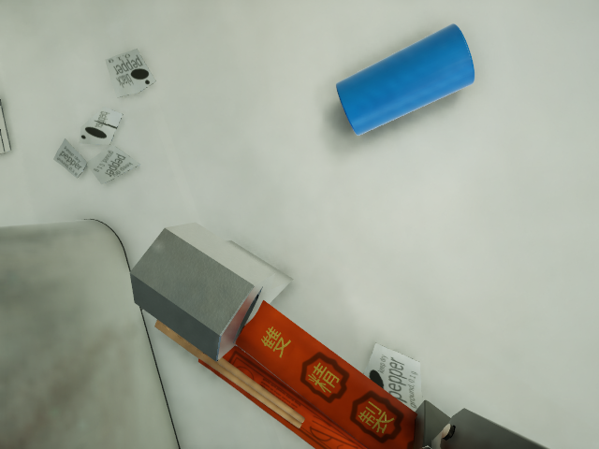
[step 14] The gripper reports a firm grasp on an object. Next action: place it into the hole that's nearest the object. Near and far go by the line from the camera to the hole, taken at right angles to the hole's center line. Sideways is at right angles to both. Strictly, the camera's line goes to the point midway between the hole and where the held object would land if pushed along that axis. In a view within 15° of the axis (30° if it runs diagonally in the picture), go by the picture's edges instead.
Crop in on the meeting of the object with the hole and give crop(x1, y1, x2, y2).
crop(180, 189, 440, 449)
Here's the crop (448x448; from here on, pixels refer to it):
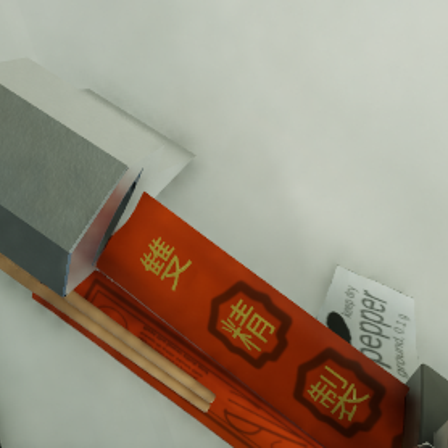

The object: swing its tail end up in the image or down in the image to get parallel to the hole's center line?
Up

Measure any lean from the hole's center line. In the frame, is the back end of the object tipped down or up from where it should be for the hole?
down

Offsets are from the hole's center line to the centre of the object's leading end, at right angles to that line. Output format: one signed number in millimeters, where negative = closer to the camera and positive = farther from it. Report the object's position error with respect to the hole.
5.1

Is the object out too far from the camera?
Yes

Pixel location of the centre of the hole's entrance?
(116, 218)

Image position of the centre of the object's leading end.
(117, 228)

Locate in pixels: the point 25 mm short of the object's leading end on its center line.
(191, 285)

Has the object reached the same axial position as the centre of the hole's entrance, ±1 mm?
Yes

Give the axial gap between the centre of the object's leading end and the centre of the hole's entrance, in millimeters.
0.7

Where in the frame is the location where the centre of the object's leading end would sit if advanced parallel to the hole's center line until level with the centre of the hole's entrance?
(115, 227)

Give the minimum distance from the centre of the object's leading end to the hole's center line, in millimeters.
5.6
